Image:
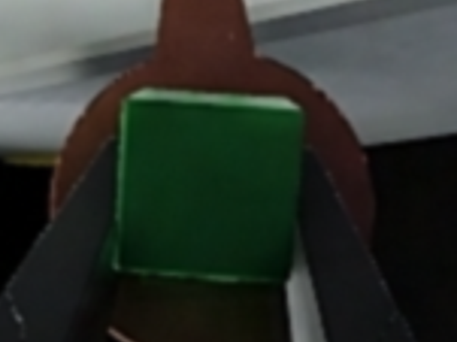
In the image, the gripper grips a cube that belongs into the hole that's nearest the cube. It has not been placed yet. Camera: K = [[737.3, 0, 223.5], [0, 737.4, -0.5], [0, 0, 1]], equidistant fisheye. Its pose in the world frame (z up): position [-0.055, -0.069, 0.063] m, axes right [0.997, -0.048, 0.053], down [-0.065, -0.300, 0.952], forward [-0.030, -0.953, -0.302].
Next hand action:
Swing the cube's tail end 13° toward the top of the picture, pivoting on its leading end. Roll it 7° anticlockwise, as seen from its tail end. Move the cube 7 mm toward the bottom of the picture. Then slide it straight in.

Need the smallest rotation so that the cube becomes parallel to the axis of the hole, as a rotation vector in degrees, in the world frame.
[-13, 1, -1]

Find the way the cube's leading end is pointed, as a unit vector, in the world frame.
[-0.04, -0.97, -0.23]

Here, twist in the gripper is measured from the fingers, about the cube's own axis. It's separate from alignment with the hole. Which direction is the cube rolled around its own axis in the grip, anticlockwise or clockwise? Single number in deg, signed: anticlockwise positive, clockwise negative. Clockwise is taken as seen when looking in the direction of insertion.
-1

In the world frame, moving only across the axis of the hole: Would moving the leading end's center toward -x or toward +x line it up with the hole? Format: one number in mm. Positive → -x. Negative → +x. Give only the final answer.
0

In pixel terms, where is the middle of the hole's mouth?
[212, 206]

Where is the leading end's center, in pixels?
[210, 166]

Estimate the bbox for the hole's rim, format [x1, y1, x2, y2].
[133, 128, 292, 284]

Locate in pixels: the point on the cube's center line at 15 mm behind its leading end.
[209, 179]

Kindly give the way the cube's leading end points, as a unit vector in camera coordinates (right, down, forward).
[0.00, 0.07, 1.00]

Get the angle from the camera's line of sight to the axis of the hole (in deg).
2°

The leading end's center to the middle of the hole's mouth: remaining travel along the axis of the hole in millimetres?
Unclear when looking along the axis: probably 1 to 17 mm. A side view would help.

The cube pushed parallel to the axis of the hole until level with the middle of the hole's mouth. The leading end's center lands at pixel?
[210, 169]

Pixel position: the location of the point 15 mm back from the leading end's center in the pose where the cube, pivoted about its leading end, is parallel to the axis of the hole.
[210, 158]

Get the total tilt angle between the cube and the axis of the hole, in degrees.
14°
